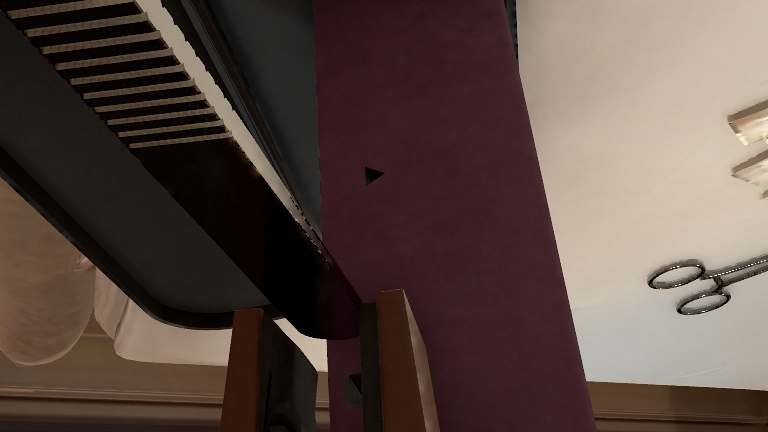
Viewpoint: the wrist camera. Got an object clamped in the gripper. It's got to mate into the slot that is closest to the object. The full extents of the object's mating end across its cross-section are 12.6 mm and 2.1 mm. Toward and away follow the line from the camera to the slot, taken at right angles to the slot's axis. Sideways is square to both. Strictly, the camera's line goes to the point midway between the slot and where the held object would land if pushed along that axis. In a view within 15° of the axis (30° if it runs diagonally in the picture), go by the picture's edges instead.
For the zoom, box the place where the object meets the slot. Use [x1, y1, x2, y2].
[170, 90, 510, 430]
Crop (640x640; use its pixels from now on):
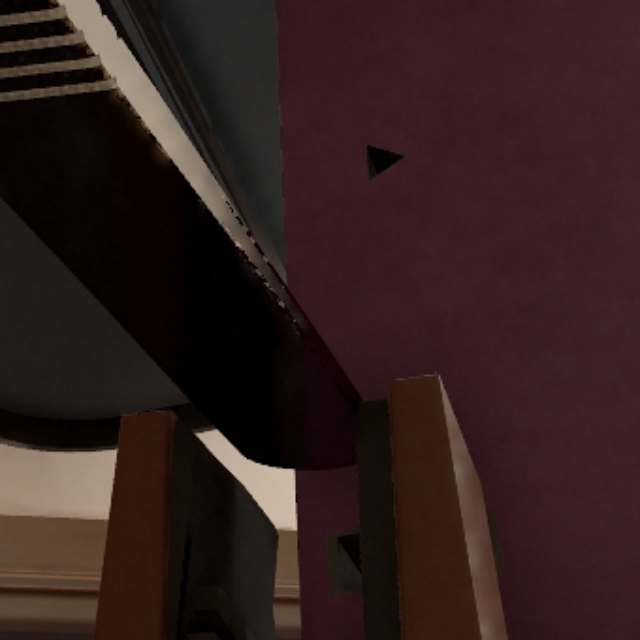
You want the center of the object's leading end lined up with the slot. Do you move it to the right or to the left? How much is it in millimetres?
2.8 mm right
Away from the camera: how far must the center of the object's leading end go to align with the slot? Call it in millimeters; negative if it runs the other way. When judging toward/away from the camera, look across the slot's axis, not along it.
0.2
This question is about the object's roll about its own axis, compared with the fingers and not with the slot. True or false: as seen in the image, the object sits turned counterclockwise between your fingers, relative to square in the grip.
False
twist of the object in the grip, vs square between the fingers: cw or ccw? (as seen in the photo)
cw
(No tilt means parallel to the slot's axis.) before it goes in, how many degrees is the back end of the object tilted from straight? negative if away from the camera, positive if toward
+6°
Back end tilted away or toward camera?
toward
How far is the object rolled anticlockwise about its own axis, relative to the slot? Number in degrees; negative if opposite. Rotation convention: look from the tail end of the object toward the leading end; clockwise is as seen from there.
-4
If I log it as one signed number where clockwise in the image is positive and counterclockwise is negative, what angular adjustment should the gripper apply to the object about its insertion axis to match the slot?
-4°
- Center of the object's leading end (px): (325, 458)
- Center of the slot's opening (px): (412, 553)
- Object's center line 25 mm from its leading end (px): (255, 371)
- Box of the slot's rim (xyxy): [335, 514, 491, 592]
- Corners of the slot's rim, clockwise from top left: (335, 535), (485, 514), (491, 571), (339, 592)
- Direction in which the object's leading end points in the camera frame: [0.17, 0.41, 0.90]
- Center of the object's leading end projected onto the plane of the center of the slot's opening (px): (392, 568)
